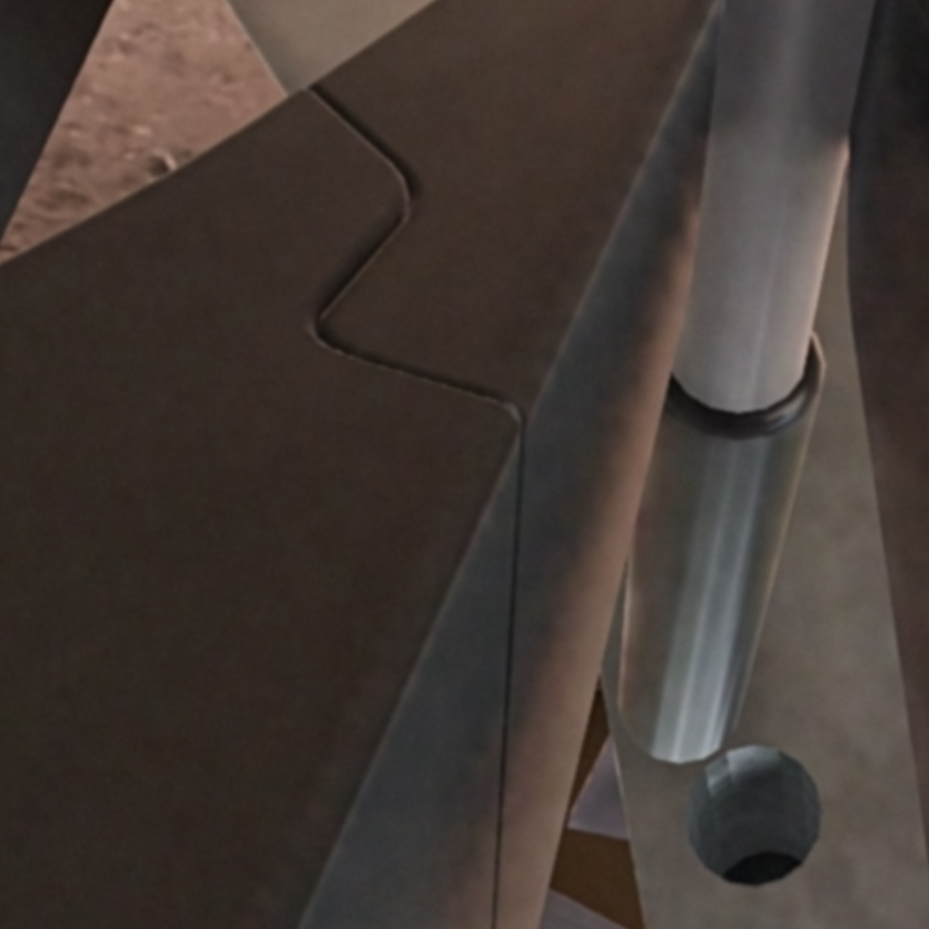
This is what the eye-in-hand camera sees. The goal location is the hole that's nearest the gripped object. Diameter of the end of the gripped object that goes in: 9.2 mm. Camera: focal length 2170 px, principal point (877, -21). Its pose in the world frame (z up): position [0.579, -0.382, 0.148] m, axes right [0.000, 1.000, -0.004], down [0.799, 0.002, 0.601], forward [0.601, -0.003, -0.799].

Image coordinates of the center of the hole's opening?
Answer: (753, 814)
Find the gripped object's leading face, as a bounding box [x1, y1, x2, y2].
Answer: [616, 656, 739, 772]
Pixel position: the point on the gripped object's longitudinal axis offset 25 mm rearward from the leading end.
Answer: (708, 526)
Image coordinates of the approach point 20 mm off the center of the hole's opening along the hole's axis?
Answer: (740, 723)
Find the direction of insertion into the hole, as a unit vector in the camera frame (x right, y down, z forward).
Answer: [0.00, 0.62, 0.79]
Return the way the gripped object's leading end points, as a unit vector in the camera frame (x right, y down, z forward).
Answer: [-0.14, 0.69, 0.71]
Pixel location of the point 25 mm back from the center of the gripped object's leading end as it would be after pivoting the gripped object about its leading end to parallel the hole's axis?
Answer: (647, 566)
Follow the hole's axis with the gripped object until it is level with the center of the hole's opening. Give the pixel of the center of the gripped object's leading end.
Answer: (697, 805)
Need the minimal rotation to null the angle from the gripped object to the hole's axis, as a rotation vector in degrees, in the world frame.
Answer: [2, 6, 8]
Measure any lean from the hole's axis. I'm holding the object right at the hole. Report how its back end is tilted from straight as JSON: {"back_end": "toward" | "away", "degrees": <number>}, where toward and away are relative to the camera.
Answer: {"back_end": "away", "degrees": 4}
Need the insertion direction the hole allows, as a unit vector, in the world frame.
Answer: [0.97, 0.00, -0.26]
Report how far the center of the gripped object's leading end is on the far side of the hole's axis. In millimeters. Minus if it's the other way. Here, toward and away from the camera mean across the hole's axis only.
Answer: 1.6
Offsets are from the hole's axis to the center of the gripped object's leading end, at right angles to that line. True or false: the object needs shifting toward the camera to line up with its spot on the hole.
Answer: True
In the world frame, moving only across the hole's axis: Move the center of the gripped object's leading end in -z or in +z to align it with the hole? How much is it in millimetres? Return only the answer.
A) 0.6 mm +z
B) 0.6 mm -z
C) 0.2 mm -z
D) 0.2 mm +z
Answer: A
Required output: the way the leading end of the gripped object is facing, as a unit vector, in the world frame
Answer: [0.98, -0.14, -0.15]
